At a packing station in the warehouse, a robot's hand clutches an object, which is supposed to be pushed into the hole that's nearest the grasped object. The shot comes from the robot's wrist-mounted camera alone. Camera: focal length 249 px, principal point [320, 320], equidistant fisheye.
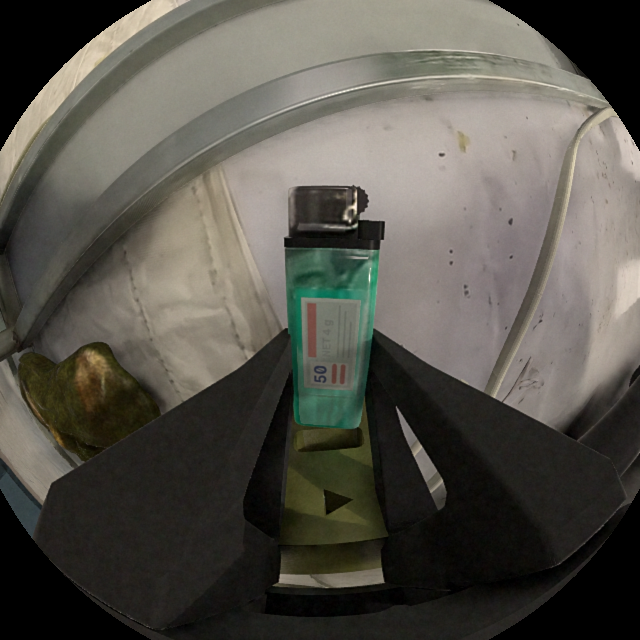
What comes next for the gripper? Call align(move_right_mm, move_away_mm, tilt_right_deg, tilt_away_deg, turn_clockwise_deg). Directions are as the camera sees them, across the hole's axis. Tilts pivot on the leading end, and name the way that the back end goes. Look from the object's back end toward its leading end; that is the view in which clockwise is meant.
align(-0.2, -6.6, -4, 6, -8)
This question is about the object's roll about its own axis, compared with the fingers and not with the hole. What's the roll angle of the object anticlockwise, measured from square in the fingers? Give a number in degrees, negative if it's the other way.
-7
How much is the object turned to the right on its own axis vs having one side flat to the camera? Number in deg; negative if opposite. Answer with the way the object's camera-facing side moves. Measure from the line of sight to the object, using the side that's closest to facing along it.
-3
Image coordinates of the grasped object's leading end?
[327, 418]
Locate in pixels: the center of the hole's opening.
[328, 438]
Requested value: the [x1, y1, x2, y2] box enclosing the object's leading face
[295, 407, 359, 429]
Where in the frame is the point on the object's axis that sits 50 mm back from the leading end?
[331, 292]
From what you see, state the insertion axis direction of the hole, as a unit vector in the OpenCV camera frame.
[0.07, 0.94, 0.32]
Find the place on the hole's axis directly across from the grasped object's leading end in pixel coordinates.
[327, 430]
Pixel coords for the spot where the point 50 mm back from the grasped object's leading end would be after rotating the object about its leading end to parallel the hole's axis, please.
[318, 289]
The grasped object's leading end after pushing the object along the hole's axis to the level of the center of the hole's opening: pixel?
[328, 427]
